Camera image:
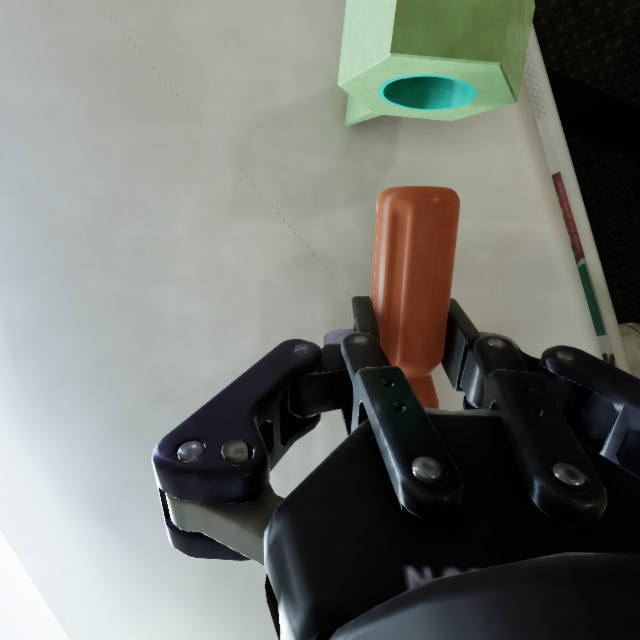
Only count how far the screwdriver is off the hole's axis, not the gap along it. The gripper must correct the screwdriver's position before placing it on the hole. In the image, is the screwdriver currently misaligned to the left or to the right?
To the right
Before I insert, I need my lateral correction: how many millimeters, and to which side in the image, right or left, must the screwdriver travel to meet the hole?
2 mm, left
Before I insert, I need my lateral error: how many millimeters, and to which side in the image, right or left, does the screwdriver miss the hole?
2 mm, right
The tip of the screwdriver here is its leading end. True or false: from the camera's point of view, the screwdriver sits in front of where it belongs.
True
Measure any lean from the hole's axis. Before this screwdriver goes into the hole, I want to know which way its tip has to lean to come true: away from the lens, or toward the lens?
Away from the lens
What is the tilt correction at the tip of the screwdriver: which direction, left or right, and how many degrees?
Right, 4°
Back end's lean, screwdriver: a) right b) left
a
